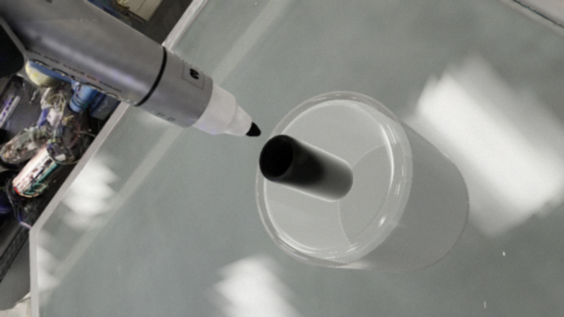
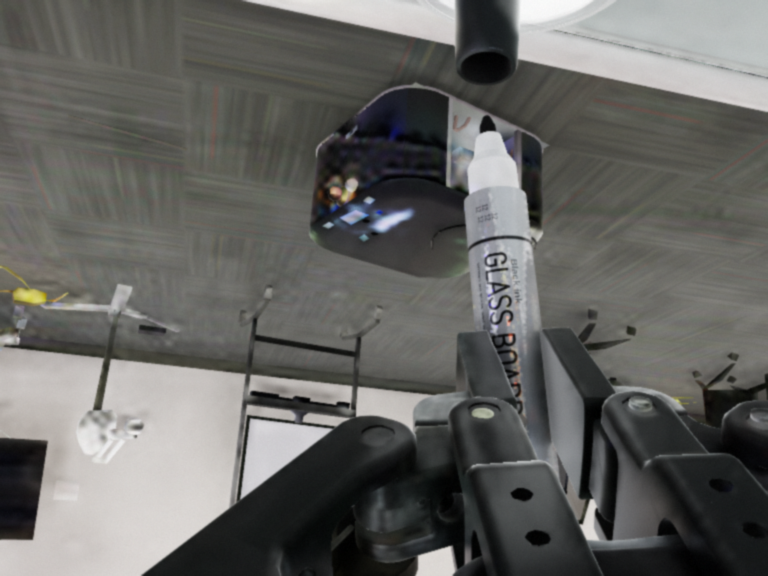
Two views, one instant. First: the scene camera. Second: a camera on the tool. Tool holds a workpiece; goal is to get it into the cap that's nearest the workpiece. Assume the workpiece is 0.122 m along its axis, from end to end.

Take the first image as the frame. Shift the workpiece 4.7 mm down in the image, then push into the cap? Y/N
No. Tilt the workpiece's tail end 2.7° down in the image and 5.6° closer to the camera, pivoting on its leading end. Then make that move, and guide it straight in.
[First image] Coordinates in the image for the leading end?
(259, 133)
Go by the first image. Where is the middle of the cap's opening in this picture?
(276, 157)
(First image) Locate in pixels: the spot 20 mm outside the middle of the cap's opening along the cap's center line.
(233, 140)
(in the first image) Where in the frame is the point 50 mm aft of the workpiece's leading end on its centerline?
(91, 47)
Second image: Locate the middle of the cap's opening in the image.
(486, 67)
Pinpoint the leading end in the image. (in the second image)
(486, 116)
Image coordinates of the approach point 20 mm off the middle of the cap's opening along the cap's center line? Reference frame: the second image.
(485, 134)
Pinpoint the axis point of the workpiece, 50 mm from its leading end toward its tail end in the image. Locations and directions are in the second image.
(504, 297)
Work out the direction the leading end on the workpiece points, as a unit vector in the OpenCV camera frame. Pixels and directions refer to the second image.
[-0.05, -0.95, 0.32]
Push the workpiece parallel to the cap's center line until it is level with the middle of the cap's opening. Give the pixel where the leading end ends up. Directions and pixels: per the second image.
(486, 78)
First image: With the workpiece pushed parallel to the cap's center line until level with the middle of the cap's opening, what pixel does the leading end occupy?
(283, 144)
